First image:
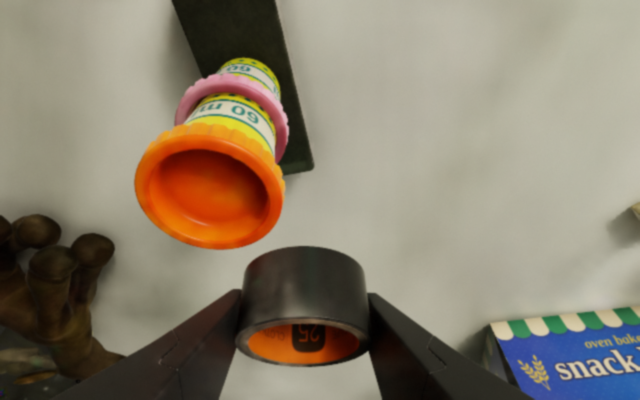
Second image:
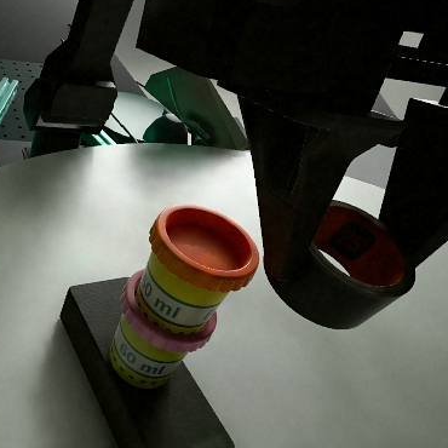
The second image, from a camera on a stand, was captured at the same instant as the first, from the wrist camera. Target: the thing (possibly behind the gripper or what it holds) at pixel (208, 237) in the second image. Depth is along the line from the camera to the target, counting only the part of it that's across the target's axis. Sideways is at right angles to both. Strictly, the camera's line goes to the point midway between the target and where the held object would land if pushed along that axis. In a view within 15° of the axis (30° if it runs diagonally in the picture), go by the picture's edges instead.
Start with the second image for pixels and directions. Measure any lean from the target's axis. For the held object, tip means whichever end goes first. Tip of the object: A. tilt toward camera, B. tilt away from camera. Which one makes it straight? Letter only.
A

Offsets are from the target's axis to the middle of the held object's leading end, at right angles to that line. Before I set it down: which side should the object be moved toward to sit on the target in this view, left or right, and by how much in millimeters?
Left, 45.6 millimeters

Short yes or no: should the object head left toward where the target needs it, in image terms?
Yes

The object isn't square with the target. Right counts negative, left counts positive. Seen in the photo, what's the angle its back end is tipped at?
-6°

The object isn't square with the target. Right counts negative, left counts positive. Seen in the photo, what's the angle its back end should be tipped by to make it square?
6°

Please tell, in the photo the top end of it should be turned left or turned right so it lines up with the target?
left
